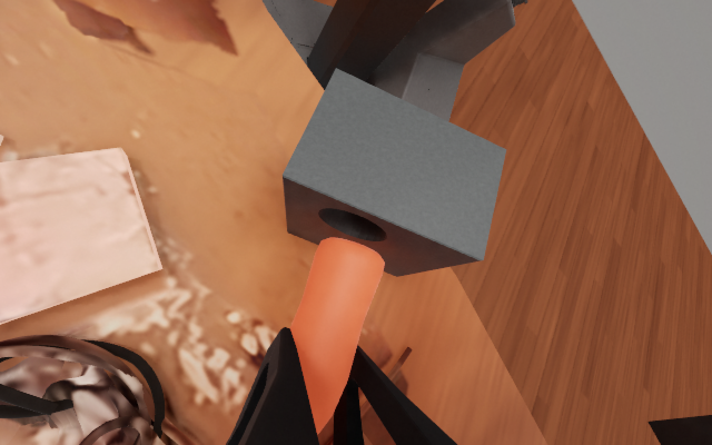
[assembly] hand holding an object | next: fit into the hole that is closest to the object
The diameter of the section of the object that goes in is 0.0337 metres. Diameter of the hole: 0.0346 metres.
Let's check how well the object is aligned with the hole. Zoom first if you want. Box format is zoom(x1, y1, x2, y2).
zoom(250, 150, 520, 420)
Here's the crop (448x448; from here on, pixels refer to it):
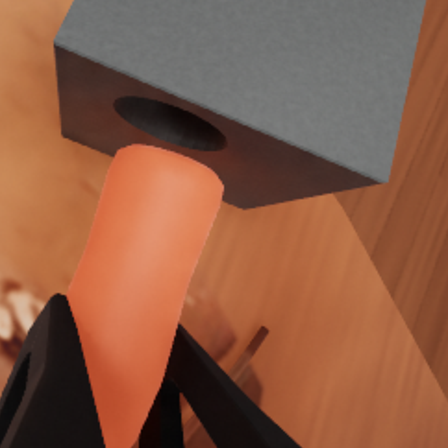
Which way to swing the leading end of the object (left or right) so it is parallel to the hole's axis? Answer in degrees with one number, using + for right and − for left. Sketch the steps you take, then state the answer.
Leading end at [172, 163]
50 mm back along its center line: [111, 340]
If it were straight, that would be at [107, 339]
The difference has a component of 4.4 px right
At about 3.83 px/mm, that's 4.4 / 3.83 = 1.1 mm
Its back end leans asin(1.1 / 50) = 1° that way, so its leading end points left
Answer: +1
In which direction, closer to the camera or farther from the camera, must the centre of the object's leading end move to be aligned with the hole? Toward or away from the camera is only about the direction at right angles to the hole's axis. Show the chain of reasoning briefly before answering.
Leading end at [172, 163], hole at [169, 125]
Gap along the axis ≈ 8.7 mm
Pushed straight in, it lands at [182, 137]
Its miss has a component of 6.4 px farther from the camera
Scale that way ≈ 0.98 px/mm
Offset = 6.4 / 0.98 = 6.5 mm
Answer: closer
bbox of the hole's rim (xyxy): [112, 96, 227, 151]
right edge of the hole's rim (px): [226, 147]
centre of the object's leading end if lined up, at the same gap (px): [159, 153]
